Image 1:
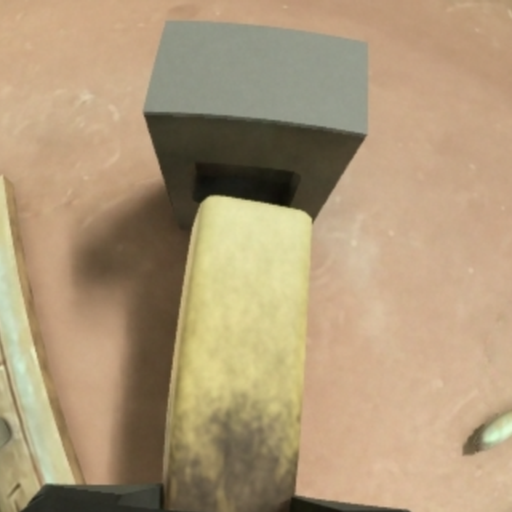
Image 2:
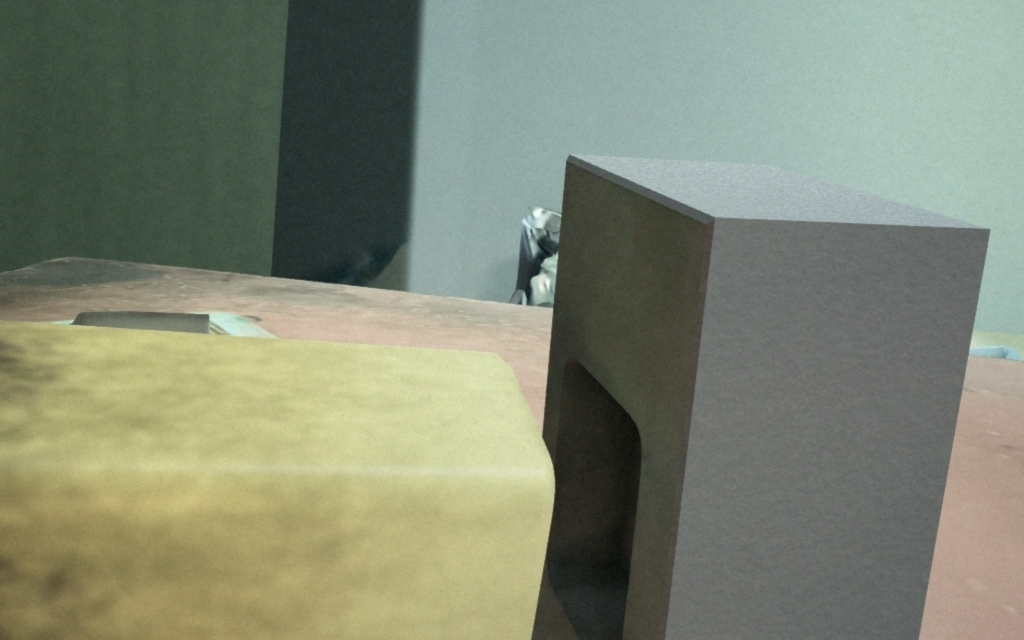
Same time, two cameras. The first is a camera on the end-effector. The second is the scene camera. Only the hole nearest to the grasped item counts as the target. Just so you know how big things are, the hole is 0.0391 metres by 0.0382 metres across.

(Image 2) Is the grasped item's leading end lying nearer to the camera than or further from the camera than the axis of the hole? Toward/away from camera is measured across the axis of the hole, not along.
Nearer

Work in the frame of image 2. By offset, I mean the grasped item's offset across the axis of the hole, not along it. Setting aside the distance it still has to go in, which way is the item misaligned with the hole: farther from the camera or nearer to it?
Nearer

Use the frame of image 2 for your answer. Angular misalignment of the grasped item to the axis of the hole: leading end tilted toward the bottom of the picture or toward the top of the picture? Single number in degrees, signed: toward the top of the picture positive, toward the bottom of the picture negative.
-1

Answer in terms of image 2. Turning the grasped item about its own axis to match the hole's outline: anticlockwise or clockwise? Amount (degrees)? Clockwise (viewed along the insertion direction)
9 degrees anticlockwise

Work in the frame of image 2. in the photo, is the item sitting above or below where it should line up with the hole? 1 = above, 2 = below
2

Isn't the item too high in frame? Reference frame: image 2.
No

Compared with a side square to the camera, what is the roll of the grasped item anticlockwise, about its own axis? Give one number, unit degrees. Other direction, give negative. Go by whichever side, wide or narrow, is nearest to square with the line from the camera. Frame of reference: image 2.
-33
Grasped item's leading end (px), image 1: (248, 218)
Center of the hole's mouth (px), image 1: (242, 188)
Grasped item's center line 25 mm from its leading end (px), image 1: (241, 286)
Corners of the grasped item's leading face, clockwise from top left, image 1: (205, 191), (314, 210), (282, 240), (193, 227)
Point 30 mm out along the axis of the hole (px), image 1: (234, 268)
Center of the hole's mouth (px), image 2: (588, 512)
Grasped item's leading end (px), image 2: (516, 519)
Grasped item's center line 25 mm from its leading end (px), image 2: (337, 518)
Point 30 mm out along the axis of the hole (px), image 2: (382, 516)
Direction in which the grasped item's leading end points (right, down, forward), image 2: [0.97, 0.04, 0.23]
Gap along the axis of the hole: 11.6 mm
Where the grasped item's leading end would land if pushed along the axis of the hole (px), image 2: (595, 518)
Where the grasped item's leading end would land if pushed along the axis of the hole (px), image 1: (251, 188)

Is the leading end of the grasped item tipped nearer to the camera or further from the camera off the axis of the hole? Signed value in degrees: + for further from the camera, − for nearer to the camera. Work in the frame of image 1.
1
